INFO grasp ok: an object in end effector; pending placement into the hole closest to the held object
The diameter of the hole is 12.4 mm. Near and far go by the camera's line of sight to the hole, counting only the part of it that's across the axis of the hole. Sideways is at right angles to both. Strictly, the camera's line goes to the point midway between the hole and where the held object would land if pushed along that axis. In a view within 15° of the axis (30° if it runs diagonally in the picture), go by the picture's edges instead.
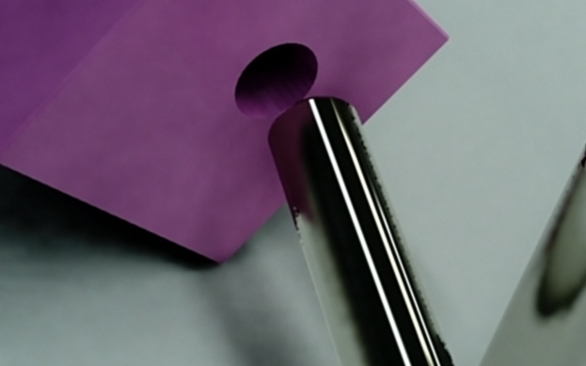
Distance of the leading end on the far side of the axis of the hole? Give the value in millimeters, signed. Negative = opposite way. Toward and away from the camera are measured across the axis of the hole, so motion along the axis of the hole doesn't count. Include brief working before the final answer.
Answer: Leading end at (311, 123), hole at (276, 81)
Gap along the axis ≈ 11.0 mm
Pushed straight in, it lands at (270, 71)
Its miss has a component of 12.3 px towards the camera
Scale that way ≈ 5.09 px/mm
Offset = 12.3 / 5.09 = 2.4 mm
=> -2.4

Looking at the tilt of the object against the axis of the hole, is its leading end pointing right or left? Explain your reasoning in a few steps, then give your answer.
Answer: Leading end at (311, 123)
30 mm back along its center line: (381, 323)
If it were straight, that would be at (441, 289)
The difference has a component of 67.3 px left
At about 9.01 px/mm, that's 67.3 / 9.01 = 7.5 mm
Its tail end leans asin(7.5 / 30) = 14° that way, so its leading end points right
=> Right

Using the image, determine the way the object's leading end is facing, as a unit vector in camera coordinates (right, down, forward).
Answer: [-0.29, -0.78, 0.56]

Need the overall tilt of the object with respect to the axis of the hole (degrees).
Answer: 14°
